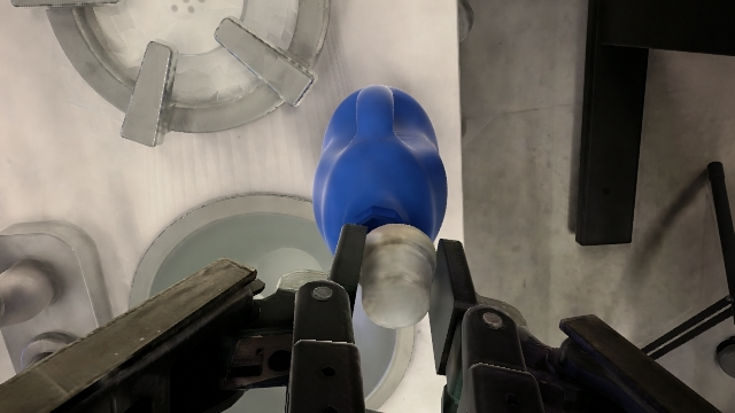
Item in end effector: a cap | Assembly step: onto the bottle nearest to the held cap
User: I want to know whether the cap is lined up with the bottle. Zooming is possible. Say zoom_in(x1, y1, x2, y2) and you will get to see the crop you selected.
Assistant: zoom_in(300, 190, 470, 360)
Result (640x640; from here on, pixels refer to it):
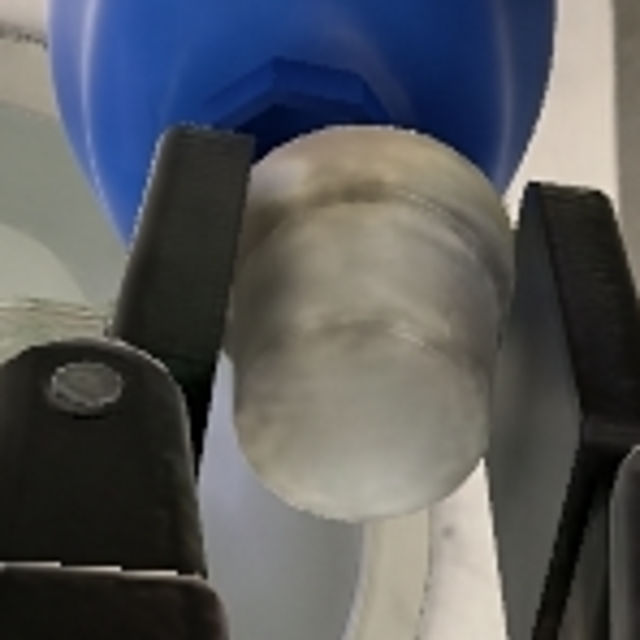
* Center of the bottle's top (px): (295, 197)
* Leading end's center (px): (365, 250)
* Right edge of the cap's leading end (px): (515, 252)
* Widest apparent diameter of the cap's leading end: 298 px
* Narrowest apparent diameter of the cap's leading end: 248 px
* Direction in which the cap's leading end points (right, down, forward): [0.07, -0.47, 0.88]
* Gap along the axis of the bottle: 3 mm
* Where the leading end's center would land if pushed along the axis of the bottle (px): (365, 232)
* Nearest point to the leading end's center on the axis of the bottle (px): (294, 213)
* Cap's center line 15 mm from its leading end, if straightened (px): (369, 331)

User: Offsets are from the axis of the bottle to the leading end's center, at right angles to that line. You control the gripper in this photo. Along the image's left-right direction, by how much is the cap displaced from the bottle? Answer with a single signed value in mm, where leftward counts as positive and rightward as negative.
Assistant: -6 mm

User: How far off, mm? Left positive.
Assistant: -6 mm

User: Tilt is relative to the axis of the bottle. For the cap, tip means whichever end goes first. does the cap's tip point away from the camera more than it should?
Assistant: no

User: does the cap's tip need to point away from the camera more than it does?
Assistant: yes

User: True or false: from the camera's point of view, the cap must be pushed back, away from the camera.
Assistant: False

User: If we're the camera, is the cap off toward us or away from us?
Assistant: away from us
